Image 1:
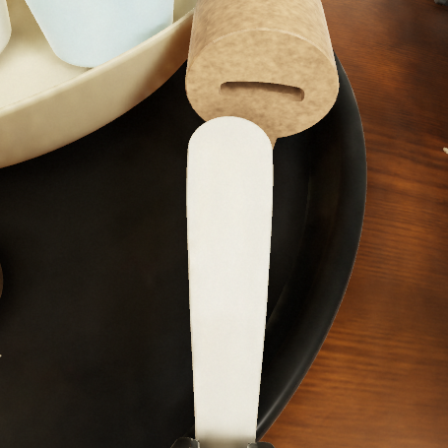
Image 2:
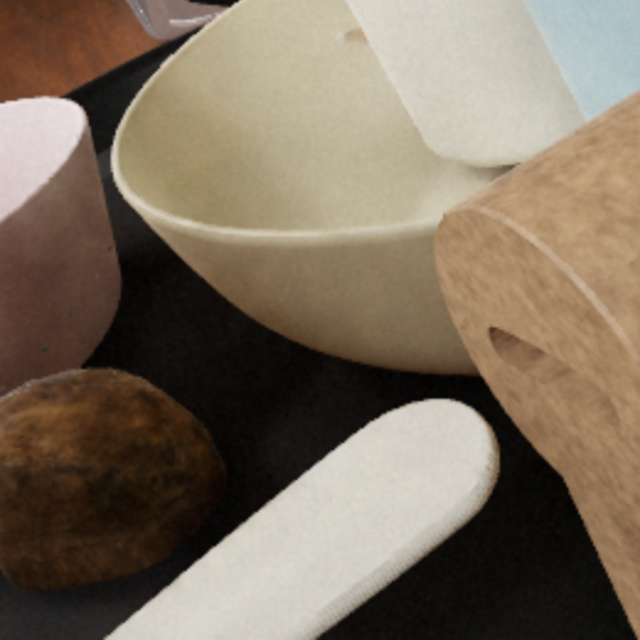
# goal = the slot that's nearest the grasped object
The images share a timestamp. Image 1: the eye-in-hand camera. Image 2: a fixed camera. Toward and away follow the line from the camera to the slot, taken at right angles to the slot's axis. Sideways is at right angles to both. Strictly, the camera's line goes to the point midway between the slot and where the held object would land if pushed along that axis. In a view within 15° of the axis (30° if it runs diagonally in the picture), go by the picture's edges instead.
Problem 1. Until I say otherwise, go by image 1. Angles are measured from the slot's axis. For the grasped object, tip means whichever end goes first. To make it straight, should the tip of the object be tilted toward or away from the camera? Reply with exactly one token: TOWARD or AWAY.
AWAY
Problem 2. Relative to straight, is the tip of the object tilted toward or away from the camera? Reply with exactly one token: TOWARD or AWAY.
TOWARD
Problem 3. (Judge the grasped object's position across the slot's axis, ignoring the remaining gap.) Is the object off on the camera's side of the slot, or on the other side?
the other side
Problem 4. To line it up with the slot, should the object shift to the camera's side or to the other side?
the camera's side
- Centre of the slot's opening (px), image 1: [262, 90]
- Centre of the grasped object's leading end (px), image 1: [230, 118]
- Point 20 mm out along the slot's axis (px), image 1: [264, 142]
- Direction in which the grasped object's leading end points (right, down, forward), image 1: [0.03, -0.98, 0.19]
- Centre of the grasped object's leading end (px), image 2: [477, 413]
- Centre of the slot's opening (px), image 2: [548, 370]
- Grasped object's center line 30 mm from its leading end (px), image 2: [277, 581]
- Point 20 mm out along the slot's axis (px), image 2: [403, 470]
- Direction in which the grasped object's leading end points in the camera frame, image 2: [0.78, -0.58, 0.24]
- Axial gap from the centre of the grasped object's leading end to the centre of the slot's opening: 7 mm
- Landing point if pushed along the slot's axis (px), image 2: [521, 383]
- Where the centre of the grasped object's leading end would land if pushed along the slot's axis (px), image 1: [231, 102]
